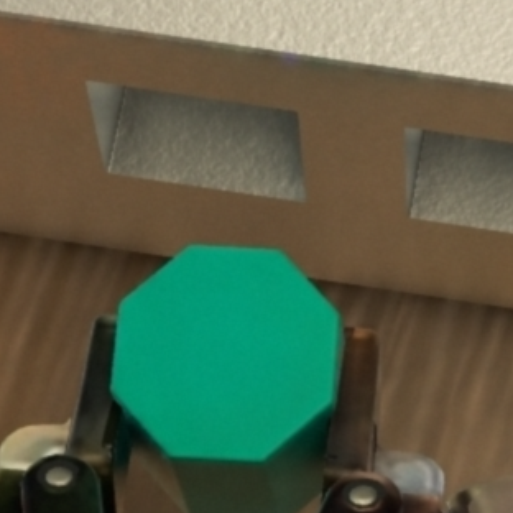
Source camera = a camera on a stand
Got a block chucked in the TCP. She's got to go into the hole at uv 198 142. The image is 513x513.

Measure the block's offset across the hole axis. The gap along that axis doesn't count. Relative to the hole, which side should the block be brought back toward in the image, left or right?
Left

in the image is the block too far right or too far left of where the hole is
too far right

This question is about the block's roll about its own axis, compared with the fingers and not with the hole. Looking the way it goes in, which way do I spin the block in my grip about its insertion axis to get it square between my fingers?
Clockwise

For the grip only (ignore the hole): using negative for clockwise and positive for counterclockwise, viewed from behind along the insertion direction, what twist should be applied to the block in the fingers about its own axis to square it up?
-2°

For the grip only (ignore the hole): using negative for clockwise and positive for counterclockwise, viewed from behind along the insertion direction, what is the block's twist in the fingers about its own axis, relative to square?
2°

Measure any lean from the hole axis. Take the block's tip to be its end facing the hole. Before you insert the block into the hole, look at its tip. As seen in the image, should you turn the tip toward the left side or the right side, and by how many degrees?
The right side, 5 degrees

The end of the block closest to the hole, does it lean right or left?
It leans left.

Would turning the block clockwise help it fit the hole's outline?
Yes.

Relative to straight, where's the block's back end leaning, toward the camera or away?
It's leaning away from the camera.

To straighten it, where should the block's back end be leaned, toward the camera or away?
It should be leaned toward the camera.

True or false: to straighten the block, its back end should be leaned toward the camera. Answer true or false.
true

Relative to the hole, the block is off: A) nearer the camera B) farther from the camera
A
